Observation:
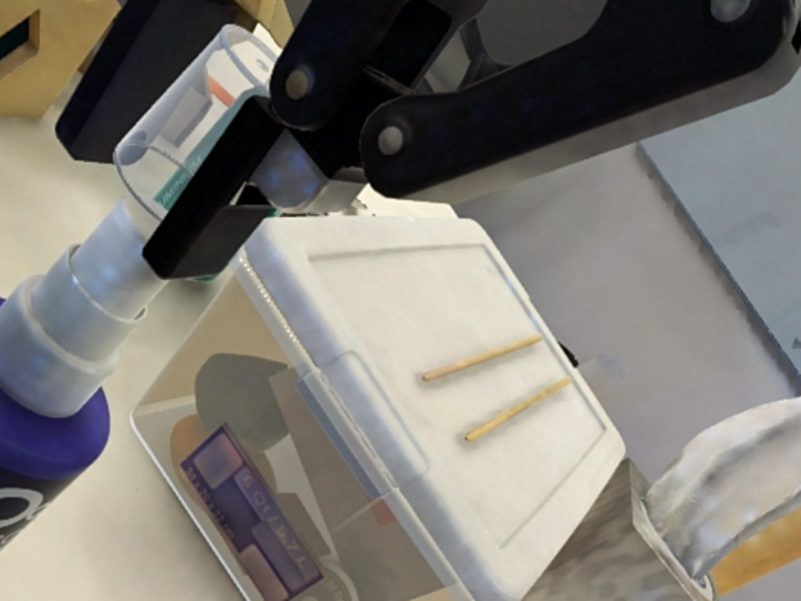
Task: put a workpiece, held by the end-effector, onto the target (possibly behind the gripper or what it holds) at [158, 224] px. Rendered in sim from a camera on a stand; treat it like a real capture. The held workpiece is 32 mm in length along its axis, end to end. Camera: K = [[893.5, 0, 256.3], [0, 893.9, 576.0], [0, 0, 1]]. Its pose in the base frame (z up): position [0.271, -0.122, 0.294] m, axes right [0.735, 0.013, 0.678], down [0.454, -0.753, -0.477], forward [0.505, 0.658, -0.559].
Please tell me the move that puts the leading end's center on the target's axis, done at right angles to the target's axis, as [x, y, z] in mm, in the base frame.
[1.2, -7.3, 0.0]
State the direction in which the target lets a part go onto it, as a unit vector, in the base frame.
[0.00, 0.00, -1.00]
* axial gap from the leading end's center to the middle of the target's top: 0.35 cm
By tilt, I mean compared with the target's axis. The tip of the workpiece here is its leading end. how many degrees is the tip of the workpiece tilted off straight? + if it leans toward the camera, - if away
-3°
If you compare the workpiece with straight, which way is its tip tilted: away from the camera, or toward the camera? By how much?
Away from the camera, 3 degrees
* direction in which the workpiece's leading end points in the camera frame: [-0.62, 0.48, 0.62]
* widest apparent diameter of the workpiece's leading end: 133 px
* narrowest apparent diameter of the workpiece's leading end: 56 px
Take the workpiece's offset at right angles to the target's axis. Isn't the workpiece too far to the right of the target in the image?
No
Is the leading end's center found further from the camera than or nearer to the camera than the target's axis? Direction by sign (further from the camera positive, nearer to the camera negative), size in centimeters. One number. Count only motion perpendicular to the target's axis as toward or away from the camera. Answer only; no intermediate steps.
0.68
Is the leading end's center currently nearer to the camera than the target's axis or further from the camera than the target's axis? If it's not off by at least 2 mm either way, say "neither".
further
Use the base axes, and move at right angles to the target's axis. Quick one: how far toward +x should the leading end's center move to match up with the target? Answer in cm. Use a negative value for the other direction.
0.12
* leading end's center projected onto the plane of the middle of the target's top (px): [157, 203]
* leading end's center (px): [167, 191]
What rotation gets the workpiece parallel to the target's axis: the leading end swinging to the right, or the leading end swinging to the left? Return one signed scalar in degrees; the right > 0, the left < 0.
-3
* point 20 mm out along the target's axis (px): [223, 151]
